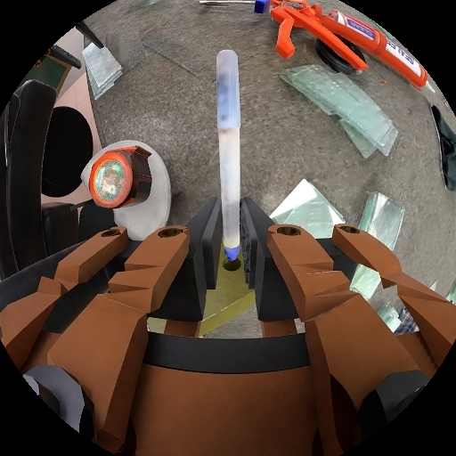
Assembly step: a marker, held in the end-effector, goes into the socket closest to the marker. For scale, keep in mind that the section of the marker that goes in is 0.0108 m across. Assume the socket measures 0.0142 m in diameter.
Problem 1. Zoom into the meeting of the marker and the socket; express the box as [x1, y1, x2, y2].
[170, 200, 270, 300]
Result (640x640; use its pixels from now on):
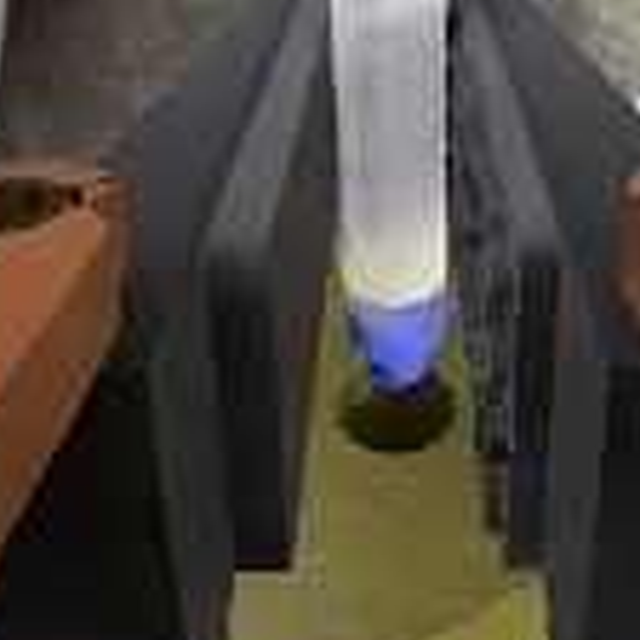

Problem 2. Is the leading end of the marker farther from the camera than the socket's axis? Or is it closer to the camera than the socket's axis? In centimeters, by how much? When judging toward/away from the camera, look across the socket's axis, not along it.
0.00 cm

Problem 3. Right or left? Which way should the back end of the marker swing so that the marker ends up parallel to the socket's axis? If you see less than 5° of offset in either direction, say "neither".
neither

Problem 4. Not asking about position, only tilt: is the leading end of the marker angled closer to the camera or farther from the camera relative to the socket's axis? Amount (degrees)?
closer, 8°

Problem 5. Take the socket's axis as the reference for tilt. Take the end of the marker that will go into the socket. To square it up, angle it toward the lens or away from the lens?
Away from the lens

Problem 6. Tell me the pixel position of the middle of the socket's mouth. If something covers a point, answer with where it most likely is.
(395, 406)

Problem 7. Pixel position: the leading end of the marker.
(395, 366)

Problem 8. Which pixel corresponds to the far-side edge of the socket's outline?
(395, 360)

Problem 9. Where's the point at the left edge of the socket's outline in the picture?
(335, 406)

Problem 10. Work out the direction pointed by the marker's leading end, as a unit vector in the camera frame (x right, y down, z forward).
[0.03, 0.85, 0.53]

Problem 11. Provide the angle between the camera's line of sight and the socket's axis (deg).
38°

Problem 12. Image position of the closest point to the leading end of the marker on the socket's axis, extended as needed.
(395, 366)

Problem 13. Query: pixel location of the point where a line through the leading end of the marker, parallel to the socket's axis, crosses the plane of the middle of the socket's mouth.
(395, 406)
